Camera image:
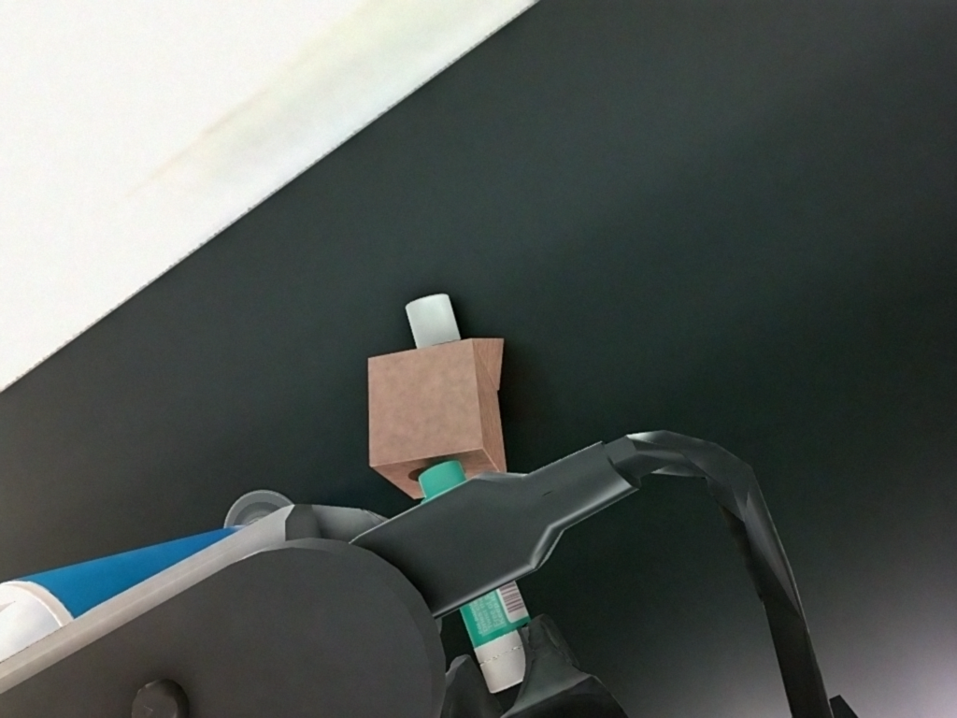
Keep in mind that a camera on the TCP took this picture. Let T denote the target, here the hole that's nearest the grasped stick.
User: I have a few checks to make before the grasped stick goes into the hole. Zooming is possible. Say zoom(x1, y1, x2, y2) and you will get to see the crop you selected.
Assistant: zoom(270, 380, 600, 710)
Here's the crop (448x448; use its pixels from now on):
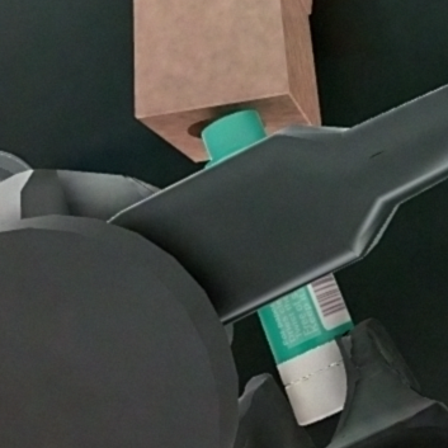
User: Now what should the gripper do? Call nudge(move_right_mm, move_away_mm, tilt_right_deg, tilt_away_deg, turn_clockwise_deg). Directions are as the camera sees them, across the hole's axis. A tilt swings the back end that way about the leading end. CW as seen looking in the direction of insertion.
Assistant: nudge(-0.8, 15.2, -17, -1, 0)
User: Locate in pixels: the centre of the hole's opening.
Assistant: (226, 128)
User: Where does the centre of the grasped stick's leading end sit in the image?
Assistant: (229, 123)
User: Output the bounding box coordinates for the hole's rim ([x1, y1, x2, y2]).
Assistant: [187, 115, 266, 139]
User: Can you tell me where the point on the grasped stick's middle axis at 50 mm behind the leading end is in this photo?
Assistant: (307, 323)
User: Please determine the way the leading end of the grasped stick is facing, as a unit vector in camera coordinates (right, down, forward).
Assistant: [-0.38, -0.83, 0.40]
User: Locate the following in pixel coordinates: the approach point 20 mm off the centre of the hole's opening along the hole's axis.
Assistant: (231, 203)
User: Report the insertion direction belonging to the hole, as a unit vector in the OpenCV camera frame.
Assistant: [-0.10, -0.88, 0.46]
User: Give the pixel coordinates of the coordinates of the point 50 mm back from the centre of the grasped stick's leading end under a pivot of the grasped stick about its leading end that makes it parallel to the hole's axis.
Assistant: (244, 339)
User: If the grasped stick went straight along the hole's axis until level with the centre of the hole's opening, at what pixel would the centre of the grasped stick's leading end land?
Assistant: (228, 110)
